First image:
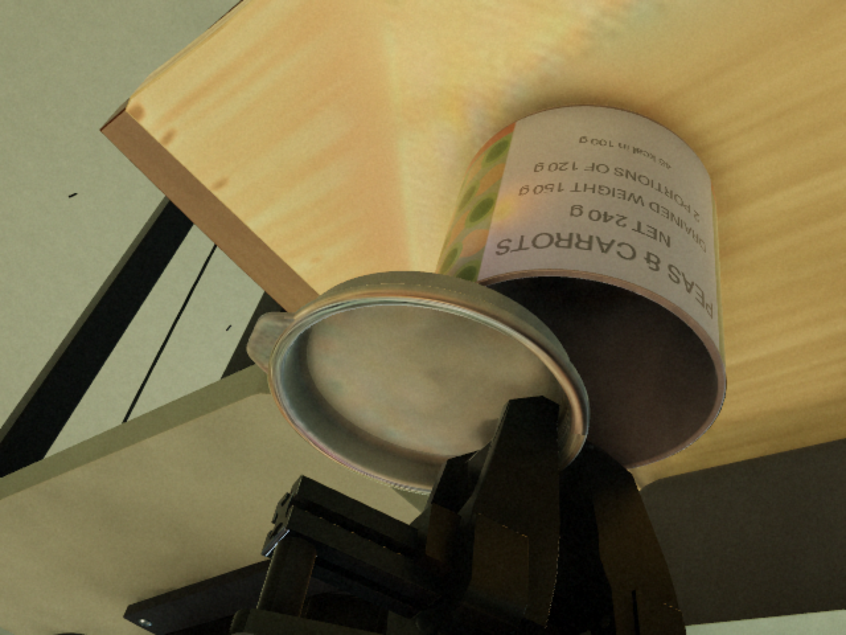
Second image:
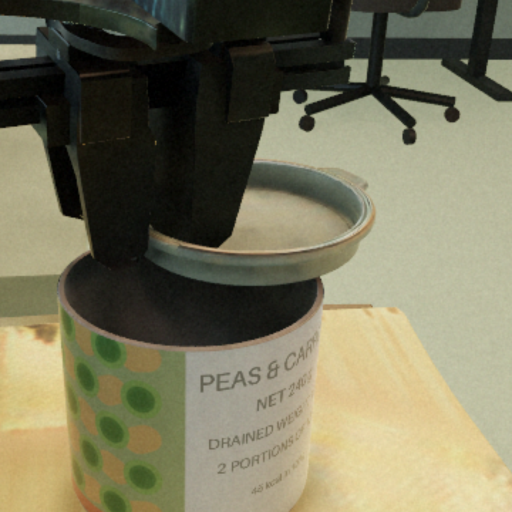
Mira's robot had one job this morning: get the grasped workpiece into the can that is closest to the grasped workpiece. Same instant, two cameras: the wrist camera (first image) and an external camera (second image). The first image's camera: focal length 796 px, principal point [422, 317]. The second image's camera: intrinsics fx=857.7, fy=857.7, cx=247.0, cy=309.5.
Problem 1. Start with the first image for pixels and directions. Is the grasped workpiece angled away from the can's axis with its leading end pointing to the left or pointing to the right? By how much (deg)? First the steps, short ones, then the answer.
Leading end at [431, 374]
10 mm back along its center line: [422, 412]
If it were straight, that would be at [421, 412]
The difference has a component of 1.0 px to the right
At about 5.03 px/mm, that's 1.0 / 5.03 = 0.2 mm
Its tail end leans asin(0.2 / 10) = 1° that way, so its leading end points to the left
So: Left, 1°
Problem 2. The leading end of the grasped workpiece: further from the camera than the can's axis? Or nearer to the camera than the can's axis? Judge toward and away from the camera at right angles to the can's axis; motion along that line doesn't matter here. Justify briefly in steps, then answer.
The first image: leading end at [431, 374], can at [562, 385]
The second image: leading end at [246, 233], can at [191, 281]
Let g be the gap along the axis, d the offset away from the first image's camera, and s the offset to the right in the first image
s ≈ -26.5 mm
In the first image it looks 1.4 mm out along the axis: 0.77 g + 0.63 d + 0.07 s = 1.4
In the second image it looks 14.2 mm across the axis (right is positive): -0.81 d - 0.59 s = 14.2
Solving: g = 2.8 mm, d = 1.8 mm
So: Further
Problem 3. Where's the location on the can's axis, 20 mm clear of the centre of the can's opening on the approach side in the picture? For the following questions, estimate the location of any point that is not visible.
[552, 467]
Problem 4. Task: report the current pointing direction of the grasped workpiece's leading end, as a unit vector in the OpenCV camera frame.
[0.19, -0.71, 0.67]
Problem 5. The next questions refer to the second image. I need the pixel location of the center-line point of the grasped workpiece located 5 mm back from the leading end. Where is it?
[247, 216]
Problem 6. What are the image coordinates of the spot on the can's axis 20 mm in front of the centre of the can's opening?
[192, 202]
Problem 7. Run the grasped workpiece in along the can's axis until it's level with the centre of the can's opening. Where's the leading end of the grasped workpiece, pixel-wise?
[246, 242]
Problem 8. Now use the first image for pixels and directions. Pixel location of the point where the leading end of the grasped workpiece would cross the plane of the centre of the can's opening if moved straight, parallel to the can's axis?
[434, 365]
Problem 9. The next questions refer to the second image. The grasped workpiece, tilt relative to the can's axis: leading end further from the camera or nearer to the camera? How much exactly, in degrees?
Further, 1°
